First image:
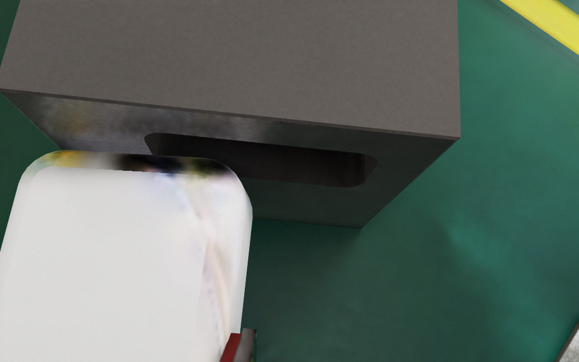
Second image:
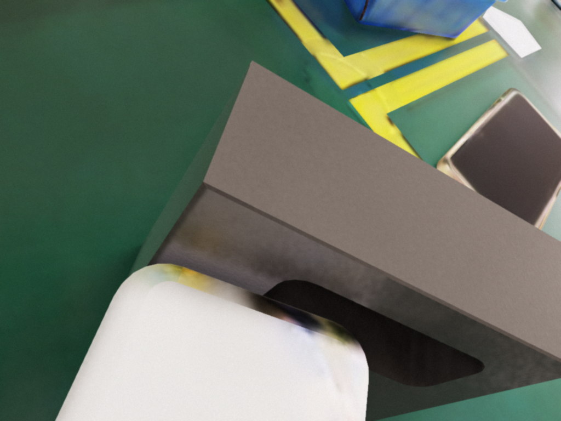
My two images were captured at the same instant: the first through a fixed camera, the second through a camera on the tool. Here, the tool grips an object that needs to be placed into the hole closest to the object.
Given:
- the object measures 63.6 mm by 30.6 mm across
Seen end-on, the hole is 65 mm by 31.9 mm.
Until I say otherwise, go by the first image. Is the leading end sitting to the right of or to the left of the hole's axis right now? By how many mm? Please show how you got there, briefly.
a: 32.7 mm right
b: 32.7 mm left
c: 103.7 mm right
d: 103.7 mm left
Leading end at [148, 165], hole at [261, 163]
Gap along the axis ≈ 2.6 mm
Pushed straight in, it lands at [150, 157]
Its miss has a component of 111.3 px to the left
Scale that way ≈ 3.4 px/mm
Offset = 111.3 / 3.4 = 32.7 mm
Final answer: b
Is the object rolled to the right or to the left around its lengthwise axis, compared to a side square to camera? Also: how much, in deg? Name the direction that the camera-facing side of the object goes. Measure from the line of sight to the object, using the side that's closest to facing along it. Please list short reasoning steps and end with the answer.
Across its leading end, its midline runs from [67, 160] to [232, 170]
Square to the camera, that would run from [56, 149] to [231, 180]
So it's rolled about 23° to the left
Final answer: Left, 23°
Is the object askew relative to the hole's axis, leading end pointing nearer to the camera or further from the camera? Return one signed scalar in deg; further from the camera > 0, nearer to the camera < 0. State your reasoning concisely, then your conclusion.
If it were straight, the object would be seen about 73° from end-on
It's seen about 73° from end-on
Its back end leans 73 - 73 = 0°
Final answer: 0
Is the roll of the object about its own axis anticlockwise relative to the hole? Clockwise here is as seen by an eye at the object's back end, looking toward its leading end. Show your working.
Across its leading end, its midline runs from [67, 160] to [232, 170]
Matched to the hole, that would run from [62, 156] to [233, 174]
So it's rolled about 8° anticlockwise
Final answer: Yes
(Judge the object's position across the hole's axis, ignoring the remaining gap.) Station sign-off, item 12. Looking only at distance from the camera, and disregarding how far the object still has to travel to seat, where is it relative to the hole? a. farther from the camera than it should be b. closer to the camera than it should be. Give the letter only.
a
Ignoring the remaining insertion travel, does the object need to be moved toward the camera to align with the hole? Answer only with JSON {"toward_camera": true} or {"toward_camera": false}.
{"toward_camera": true}
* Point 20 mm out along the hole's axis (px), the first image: [254, 229]
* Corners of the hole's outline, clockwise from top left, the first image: [138, 130], [384, 155], [359, 189], [160, 169]
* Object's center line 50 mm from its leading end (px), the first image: [116, 340]
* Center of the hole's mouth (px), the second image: [364, 340]
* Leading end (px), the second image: [247, 309]
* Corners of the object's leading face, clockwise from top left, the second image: [161, 253], [355, 324], [315, 353], [148, 294]
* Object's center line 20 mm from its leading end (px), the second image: [227, 383]
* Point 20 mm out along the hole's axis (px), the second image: [356, 414]
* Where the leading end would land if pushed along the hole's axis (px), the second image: [249, 300]
